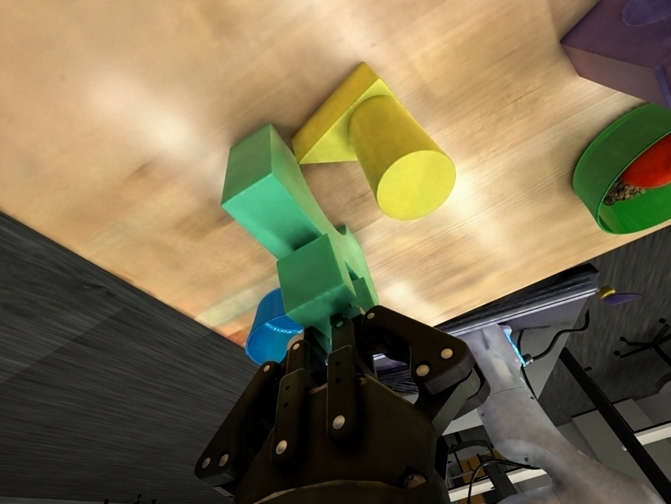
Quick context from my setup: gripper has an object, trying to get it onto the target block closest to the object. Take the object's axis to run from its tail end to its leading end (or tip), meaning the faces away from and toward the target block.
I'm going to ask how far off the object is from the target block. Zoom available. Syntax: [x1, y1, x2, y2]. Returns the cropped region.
[130, 30, 470, 370]
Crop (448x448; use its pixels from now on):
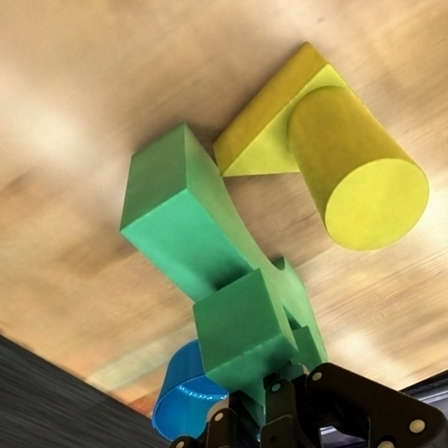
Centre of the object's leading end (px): [261, 324]
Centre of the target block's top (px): [245, 309]
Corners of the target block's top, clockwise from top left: [117, 232], [186, 188], [330, 360], [281, 383]
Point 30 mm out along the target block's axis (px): [252, 352]
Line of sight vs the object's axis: 53°
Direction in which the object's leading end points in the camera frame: [-0.25, -0.72, 0.65]
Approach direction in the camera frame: [-0.16, -0.68, 0.72]
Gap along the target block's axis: 12.5 mm
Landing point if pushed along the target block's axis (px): [258, 307]
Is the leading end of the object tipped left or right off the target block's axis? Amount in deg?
4° left
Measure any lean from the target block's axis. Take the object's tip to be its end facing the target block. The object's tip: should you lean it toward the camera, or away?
away
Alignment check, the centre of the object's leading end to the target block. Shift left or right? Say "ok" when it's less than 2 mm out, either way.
Left
